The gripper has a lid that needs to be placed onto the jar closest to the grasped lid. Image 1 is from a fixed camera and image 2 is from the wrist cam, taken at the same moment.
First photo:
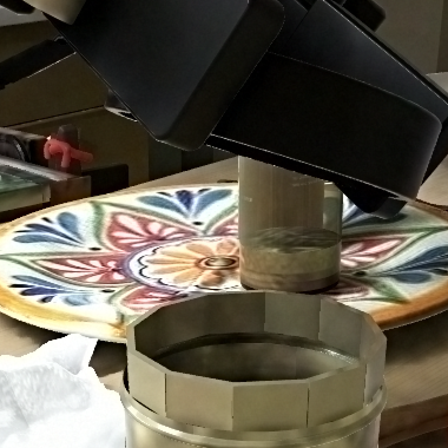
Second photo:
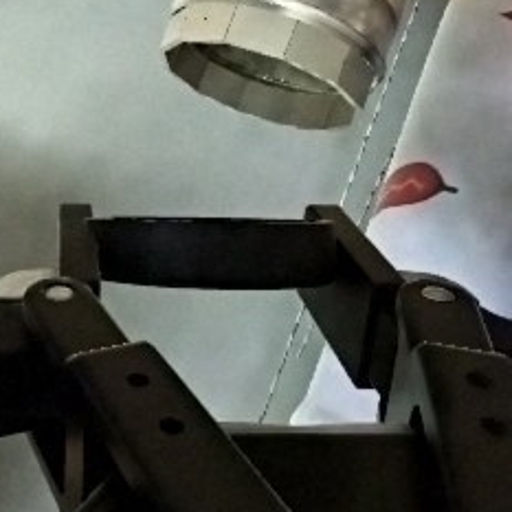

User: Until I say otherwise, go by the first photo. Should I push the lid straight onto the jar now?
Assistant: Not yet. Swing the lid's rear end 17.8° to the left and 14.0° toward the viewer, pivoting on its leading end. Then push it straight on.
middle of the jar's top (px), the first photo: (251, 332)
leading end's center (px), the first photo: (256, 155)
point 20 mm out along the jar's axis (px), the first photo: (253, 217)
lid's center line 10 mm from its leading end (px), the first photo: (278, 90)
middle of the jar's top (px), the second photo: (256, 88)
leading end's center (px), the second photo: (205, 219)
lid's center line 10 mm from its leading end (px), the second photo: (205, 268)
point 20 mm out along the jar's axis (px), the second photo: (223, 174)
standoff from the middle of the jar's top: 29.9 mm
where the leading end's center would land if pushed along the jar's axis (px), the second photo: (256, 88)
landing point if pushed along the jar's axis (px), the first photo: (252, 332)
